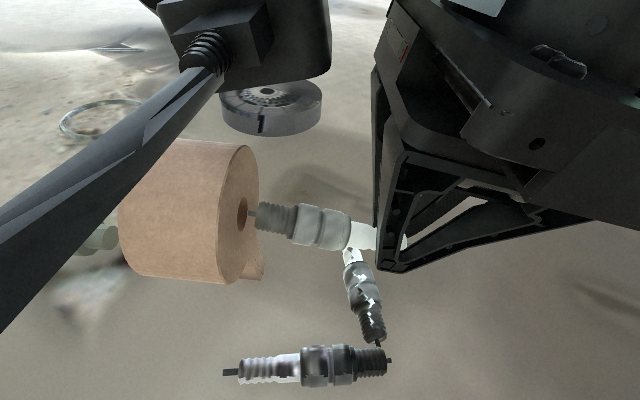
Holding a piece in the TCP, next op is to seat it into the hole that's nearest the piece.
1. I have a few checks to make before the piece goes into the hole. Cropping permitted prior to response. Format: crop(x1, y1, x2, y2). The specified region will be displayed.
crop(200, 130, 360, 290)
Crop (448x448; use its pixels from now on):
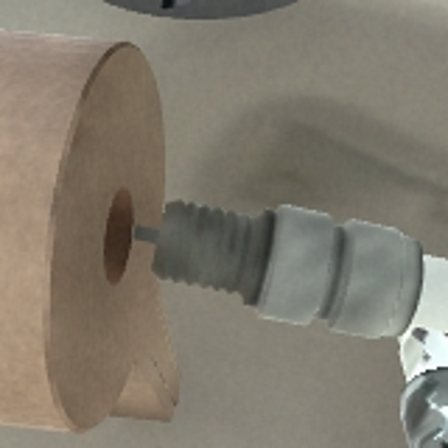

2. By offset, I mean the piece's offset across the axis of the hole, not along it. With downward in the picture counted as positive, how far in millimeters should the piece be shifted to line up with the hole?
+0.9 mm

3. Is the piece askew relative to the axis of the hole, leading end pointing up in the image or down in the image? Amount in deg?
up, 6°

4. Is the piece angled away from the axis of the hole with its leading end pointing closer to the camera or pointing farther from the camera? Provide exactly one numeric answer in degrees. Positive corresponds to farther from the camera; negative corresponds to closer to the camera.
-12

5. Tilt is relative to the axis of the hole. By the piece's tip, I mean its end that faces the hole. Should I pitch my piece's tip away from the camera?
Yes.

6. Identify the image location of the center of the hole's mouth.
(119, 235)

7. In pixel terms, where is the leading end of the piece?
(131, 231)

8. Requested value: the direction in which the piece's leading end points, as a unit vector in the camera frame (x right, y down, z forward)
[-0.96, -0.21, -0.18]

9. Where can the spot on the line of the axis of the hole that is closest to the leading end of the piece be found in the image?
(127, 236)

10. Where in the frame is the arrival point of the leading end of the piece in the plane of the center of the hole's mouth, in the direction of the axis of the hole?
(124, 230)

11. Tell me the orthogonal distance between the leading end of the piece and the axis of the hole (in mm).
2.5 mm
